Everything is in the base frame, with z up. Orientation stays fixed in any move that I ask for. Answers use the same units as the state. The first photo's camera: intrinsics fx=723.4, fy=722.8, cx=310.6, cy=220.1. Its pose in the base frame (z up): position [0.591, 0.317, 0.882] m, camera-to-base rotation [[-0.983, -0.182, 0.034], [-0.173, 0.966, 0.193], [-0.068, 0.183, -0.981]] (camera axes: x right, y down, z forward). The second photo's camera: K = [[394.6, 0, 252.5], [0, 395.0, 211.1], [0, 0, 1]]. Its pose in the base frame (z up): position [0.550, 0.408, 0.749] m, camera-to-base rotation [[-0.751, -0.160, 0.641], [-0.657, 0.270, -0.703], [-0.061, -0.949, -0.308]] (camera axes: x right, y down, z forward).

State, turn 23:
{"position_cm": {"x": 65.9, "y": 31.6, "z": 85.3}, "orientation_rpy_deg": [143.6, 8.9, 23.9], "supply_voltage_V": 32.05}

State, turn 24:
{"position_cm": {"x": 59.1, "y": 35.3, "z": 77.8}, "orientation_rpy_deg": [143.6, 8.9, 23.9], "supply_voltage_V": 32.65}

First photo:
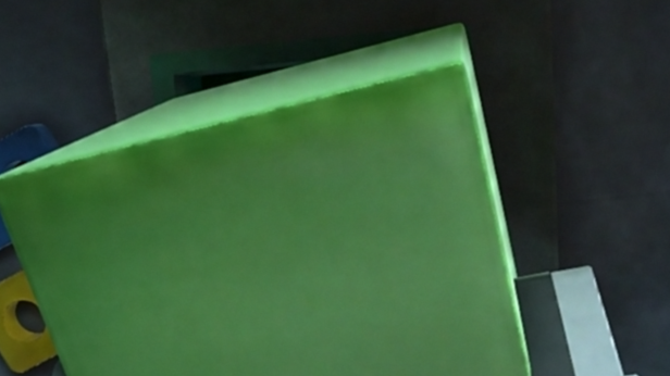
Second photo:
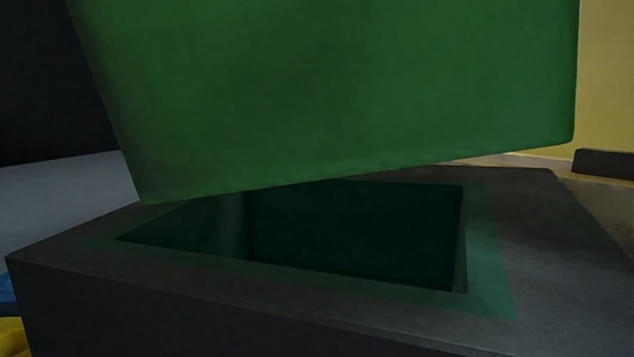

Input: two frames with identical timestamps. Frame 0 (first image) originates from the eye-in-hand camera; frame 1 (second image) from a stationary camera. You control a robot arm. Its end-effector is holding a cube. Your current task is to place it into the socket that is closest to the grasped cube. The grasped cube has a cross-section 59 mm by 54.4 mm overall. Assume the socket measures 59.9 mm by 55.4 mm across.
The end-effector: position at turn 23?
{"x": 65.9, "y": 31.6, "z": 85.3}
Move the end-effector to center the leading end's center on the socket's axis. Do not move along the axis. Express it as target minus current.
{"x": 0.6, "y": 0.1, "z": 0.0}
